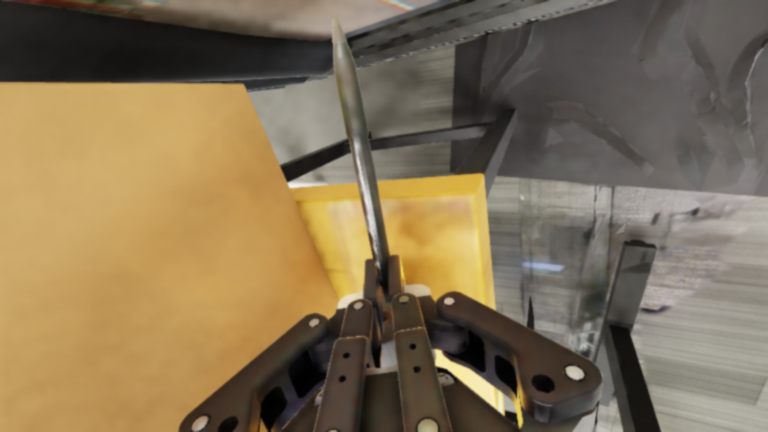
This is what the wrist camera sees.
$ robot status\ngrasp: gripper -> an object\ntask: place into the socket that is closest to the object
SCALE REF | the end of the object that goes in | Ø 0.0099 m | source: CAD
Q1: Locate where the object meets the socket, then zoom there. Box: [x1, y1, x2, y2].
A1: [340, 230, 450, 340]
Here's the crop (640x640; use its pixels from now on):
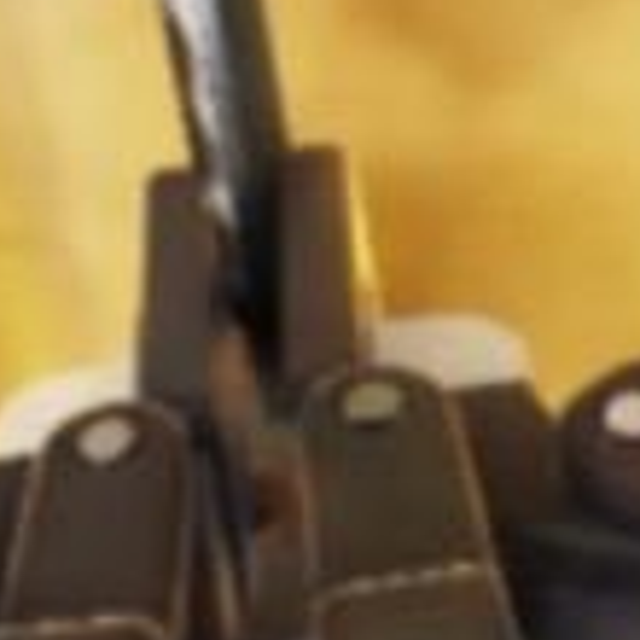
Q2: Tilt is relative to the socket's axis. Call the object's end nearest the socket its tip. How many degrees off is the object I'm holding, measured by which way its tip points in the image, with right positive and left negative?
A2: -8°
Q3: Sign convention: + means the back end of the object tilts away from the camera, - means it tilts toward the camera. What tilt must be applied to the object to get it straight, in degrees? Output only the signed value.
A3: +4
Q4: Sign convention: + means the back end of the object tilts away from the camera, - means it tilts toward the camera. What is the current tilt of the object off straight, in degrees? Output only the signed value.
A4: -4
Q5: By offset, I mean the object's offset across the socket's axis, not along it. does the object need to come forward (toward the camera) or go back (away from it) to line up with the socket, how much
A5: back, 4.7 mm
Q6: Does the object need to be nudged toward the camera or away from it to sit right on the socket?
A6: Away from it
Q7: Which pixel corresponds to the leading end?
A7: (291, 406)
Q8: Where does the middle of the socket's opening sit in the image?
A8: (241, 506)
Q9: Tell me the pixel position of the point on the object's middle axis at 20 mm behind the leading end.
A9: (257, 231)
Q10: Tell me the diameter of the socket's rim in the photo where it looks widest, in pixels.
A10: 109
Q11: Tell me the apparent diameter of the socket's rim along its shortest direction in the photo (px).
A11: 61
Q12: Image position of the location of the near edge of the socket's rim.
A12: (251, 536)
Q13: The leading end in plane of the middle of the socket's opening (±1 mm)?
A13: No
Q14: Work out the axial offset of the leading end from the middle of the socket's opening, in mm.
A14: 11.3
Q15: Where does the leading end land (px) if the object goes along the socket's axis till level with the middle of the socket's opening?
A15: (326, 499)
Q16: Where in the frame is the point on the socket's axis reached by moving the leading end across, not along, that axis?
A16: (205, 416)
